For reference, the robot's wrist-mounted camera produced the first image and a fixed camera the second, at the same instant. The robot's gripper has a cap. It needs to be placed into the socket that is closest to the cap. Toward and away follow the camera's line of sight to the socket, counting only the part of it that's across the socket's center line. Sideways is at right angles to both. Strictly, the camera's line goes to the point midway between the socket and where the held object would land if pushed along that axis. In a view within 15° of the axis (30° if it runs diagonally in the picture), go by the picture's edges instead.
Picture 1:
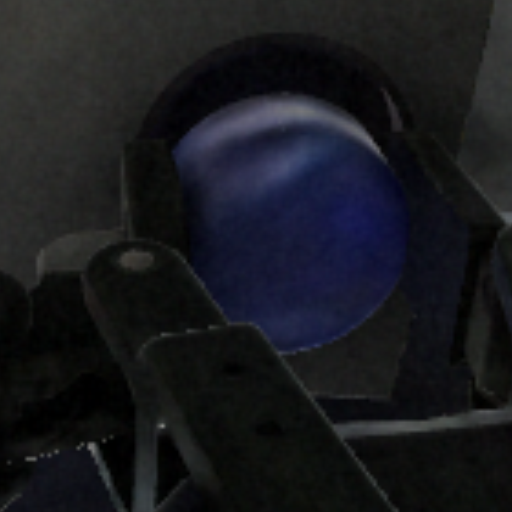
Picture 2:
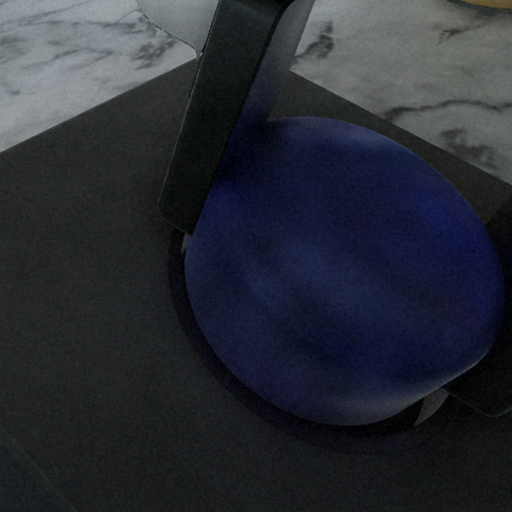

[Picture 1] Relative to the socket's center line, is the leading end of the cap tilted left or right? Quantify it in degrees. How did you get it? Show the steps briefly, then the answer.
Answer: Leading end at [270, 202]
10 mm back along its center line: [281, 234]
If it were straight, that would be at [279, 230]
The difference has a component of 0.9 px right
At about 6.52 px/mm, that's 0.9 / 6.52 = 0.1 mm
Its tail end leans asin(0.1 / 10) = 1° that way, so its leading end points left
Final answer: Left, 1 degree
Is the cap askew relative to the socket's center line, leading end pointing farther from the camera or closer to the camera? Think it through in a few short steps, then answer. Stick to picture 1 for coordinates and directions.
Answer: If it were straight, the cap would be seen about 27° from end-on
It's seen about 31° from end-on
Its tail end leans 31 - 27 = 4° farther from the camera, so its leading end points closer to the camera
Final answer: Closer
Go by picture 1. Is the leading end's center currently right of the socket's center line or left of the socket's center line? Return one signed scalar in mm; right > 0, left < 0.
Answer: -2.4
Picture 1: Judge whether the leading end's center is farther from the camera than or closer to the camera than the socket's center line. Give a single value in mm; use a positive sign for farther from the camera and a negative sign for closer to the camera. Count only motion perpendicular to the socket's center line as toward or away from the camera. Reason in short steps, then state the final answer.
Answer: Picture 1: leading end at [270, 202], socket at [276, 174]
Picture 2: leading end at [312, 276], socket at [319, 274]
Let g be the gap along the axis, d the offset away from picture 1's camera, and s the offset to the right in picture 1
s ≈ -2.4 mm
In picture 1 it looks 4.0 mm out along the axis: 0.43 g + 0.9 d + 0.01 s = 4.0
In picture 2 it looks -0.7 mm out along the axis: 0.69 g - 0.64 d + 0.34 s = -0.7
Solving: g = 3.0 mm, d = 3.0 mm
Final answer: 3.0
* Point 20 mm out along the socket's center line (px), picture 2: [371, 184]
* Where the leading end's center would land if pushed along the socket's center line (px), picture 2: [305, 288]
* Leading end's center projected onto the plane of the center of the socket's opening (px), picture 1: [267, 194]
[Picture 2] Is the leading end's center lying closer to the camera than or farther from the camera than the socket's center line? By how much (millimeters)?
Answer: Closer, 3.8 mm
